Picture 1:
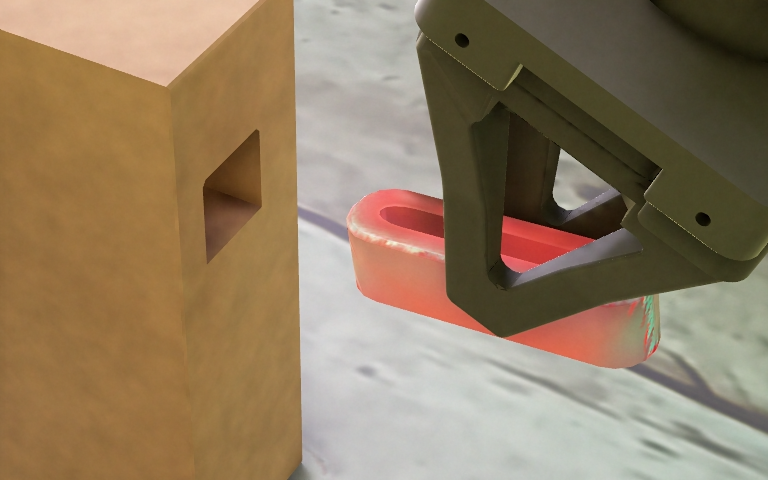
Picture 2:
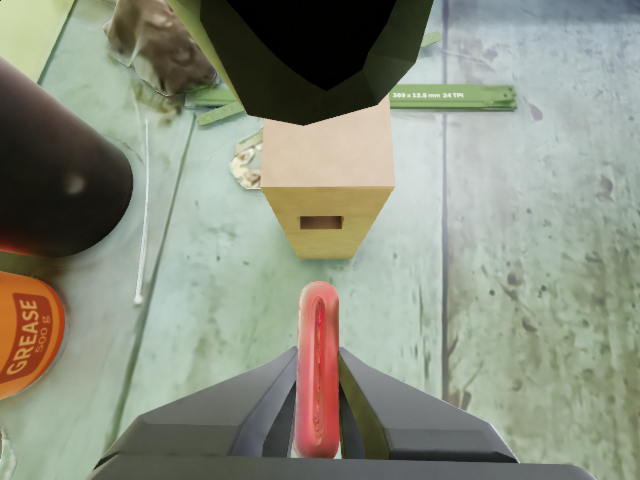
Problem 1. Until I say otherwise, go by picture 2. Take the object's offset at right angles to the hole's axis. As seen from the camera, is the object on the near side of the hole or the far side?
near
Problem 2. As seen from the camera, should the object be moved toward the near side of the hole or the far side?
far
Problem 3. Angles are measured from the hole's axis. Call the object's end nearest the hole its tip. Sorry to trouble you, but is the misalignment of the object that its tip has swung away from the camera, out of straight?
Yes
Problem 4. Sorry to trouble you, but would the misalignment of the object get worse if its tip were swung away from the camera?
Yes
